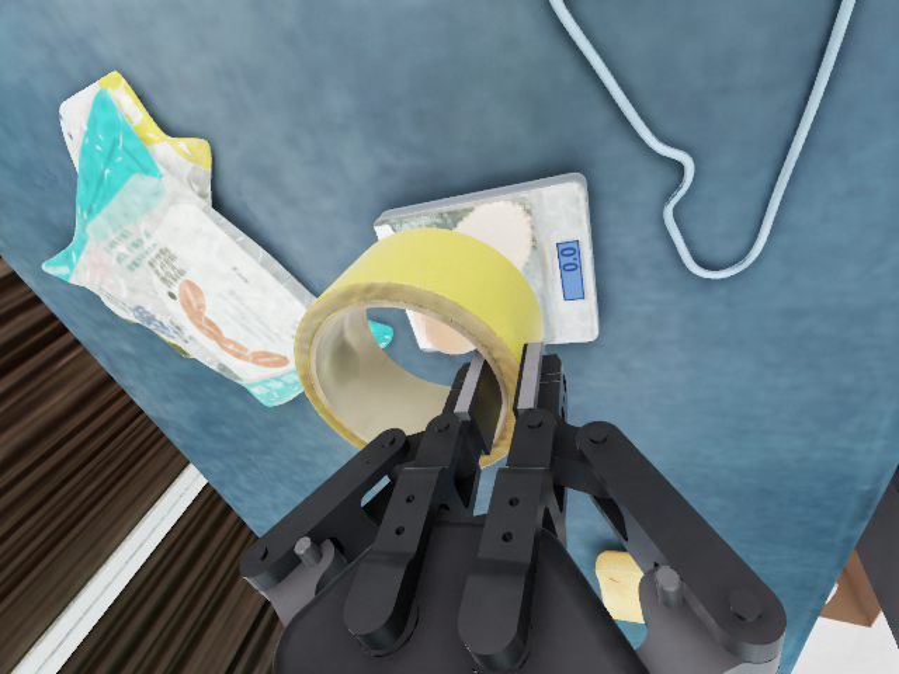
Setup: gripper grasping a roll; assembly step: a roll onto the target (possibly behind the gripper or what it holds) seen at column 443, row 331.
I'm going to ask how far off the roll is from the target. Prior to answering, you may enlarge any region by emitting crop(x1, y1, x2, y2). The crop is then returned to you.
crop(320, 150, 610, 440)
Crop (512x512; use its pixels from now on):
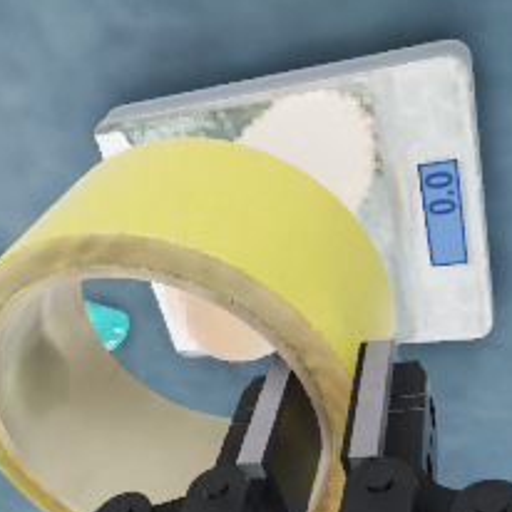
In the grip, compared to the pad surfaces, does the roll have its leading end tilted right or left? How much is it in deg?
0°
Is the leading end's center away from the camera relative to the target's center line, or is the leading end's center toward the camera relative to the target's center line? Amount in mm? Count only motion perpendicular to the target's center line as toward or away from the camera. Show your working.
Leading end at (213, 308), target at (218, 321)
Gap along the axis ≈ 12.2 mm
Pushed straight on, it lands at (224, 283)
Its miss has a component of 36.4 px toward the camera
Scale that way ≈ 2.53 px/mm
Offset = 36.4 / 2.53 = 14.4 mm
Final answer: 14.4 mm toward
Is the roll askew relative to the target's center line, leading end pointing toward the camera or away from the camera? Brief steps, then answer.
If it were straight, the roll would be seen about 41° from end-on
It's seen about 37° from end-on
Its back end leans 41 - 37 = 4° toward the camera, so its leading end points away from the camera
Final answer: away
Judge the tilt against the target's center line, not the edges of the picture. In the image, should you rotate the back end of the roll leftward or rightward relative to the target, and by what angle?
Rightward, 2°
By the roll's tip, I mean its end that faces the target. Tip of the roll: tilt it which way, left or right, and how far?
2° to the left
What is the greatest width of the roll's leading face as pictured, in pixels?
361
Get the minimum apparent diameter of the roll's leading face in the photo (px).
289
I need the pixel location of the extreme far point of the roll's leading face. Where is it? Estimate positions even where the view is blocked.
(162, 422)
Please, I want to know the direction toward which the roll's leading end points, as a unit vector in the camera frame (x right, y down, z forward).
[0.27, -0.56, 0.79]
